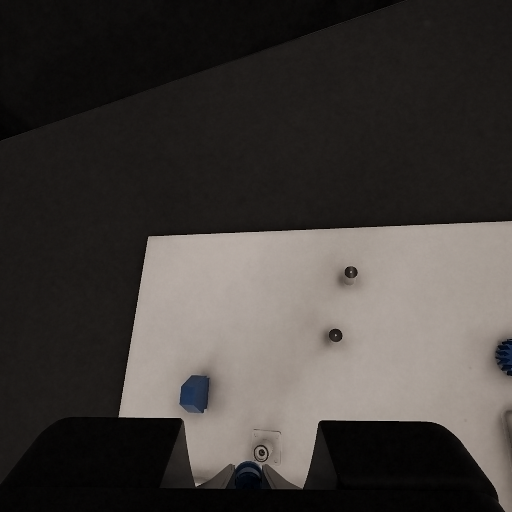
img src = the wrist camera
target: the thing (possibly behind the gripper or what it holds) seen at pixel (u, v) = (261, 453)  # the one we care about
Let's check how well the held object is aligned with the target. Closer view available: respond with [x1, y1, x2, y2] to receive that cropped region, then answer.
[210, 410, 310, 510]
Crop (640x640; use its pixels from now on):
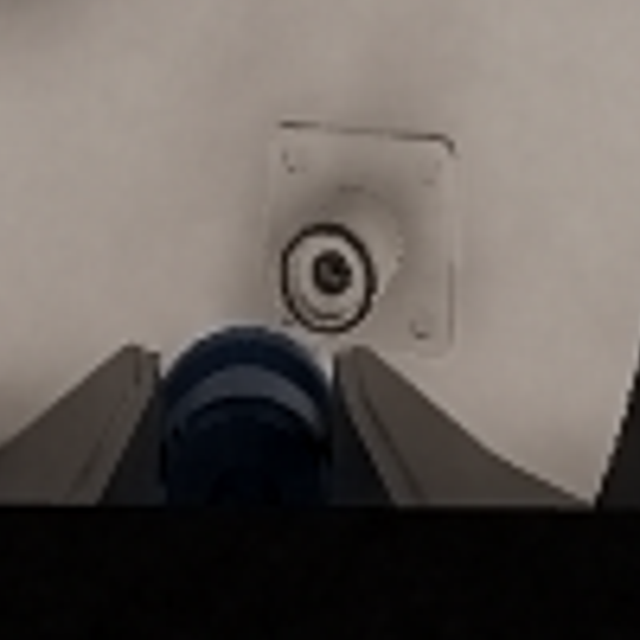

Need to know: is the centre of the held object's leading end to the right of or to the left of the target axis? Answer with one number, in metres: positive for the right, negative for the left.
-0.0001

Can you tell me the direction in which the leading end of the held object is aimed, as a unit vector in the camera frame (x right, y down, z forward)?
[-0.01, 0.34, 0.94]

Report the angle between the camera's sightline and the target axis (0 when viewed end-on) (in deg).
16

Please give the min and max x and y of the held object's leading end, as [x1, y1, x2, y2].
[145, 324, 345, 560]

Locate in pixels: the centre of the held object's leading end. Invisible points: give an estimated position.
x=245, y=440

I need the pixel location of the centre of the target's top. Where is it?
x=326, y=279

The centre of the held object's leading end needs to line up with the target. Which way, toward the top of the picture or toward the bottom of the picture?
Up

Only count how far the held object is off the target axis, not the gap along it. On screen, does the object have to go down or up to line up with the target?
Up

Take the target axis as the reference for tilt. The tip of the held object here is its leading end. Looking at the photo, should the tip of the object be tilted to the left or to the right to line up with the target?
To the right.

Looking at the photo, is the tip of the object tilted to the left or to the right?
To the left.

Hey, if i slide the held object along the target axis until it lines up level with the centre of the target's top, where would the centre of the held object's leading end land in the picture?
x=326, y=329

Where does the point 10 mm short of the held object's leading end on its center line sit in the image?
x=244, y=488

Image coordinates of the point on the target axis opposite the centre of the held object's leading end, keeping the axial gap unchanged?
x=246, y=381
